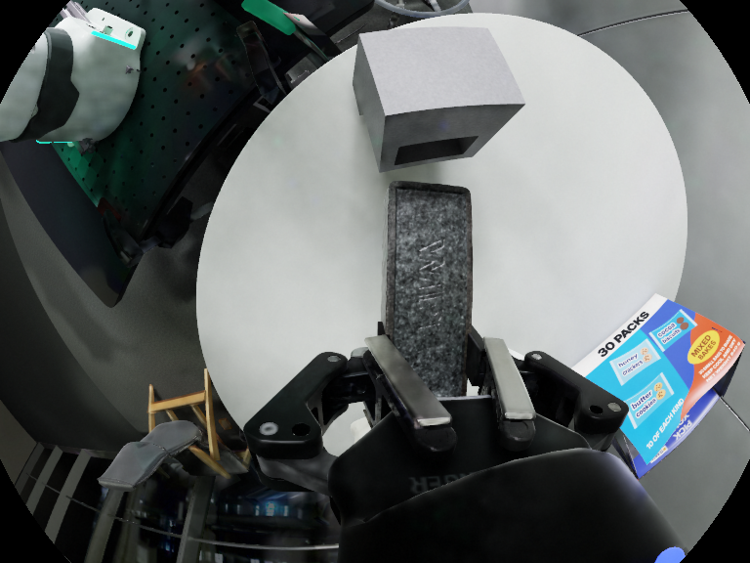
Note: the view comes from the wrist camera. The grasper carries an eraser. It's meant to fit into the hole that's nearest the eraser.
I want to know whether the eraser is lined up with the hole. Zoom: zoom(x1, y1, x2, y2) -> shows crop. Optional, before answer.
zoom(220, 40, 620, 440)
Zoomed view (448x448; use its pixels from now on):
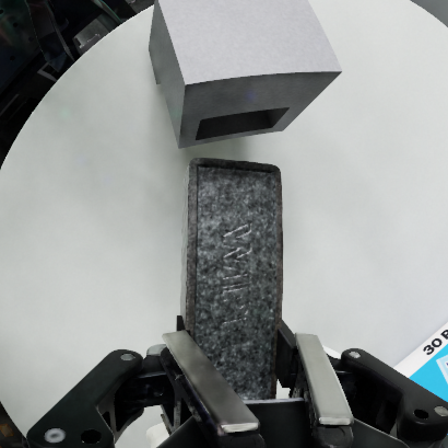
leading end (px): (229, 169)
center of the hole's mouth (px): (240, 123)
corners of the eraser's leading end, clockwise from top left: (191, 155), (278, 163), (259, 181), (185, 176)
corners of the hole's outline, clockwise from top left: (200, 119), (290, 107), (272, 128), (194, 140)
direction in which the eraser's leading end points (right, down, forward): [0.02, -1.00, 0.04]
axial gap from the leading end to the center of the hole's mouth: 24.6 mm
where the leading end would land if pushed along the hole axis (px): (218, 128)
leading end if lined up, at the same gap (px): (252, 164)
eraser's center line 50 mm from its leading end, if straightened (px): (250, 258)
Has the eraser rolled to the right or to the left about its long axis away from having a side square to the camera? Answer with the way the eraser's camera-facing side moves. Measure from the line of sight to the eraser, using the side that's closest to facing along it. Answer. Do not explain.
right
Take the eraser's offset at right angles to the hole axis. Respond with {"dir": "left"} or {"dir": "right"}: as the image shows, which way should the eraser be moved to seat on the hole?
{"dir": "right"}
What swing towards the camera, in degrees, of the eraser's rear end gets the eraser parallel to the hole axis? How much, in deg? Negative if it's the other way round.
-10
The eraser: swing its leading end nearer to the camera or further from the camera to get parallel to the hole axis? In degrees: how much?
nearer, 10 deg
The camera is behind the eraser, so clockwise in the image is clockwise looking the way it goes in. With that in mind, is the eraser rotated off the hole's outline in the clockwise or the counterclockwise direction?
It's rotated off in the clockwise direction.
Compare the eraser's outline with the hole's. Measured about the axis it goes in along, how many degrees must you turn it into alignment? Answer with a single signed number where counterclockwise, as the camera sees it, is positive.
+3 degrees
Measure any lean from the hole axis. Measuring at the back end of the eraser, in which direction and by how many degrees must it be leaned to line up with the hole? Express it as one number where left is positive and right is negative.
-12°
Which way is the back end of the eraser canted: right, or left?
It's canted left.
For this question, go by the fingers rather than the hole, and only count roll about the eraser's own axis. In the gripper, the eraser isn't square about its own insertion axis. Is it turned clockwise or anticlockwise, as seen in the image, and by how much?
clockwise, 3°
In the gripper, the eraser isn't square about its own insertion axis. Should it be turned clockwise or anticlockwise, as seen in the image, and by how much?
anticlockwise, 3°
